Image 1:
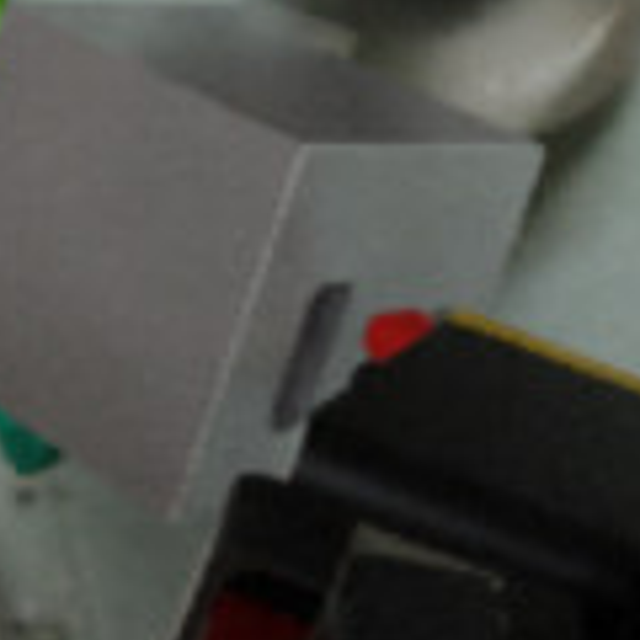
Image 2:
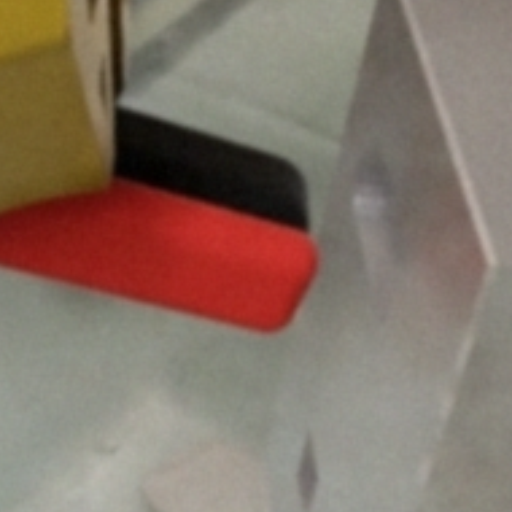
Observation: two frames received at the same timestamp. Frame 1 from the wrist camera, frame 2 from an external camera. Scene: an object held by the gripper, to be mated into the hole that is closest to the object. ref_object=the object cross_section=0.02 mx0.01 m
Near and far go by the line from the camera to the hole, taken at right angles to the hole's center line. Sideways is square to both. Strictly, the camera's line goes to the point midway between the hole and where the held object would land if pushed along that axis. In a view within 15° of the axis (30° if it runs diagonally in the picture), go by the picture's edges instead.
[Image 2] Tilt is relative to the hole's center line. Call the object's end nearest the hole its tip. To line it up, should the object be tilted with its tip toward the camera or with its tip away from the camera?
Tilt it 2° with its tip toward the camera.
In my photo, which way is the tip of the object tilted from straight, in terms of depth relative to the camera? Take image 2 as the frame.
Away from the camera
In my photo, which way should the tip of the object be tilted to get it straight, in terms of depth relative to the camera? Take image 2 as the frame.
Toward the camera
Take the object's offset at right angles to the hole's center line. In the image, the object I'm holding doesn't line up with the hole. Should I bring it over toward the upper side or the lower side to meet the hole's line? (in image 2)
upper
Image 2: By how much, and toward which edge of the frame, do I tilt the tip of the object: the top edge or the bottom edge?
15° toward the top edge
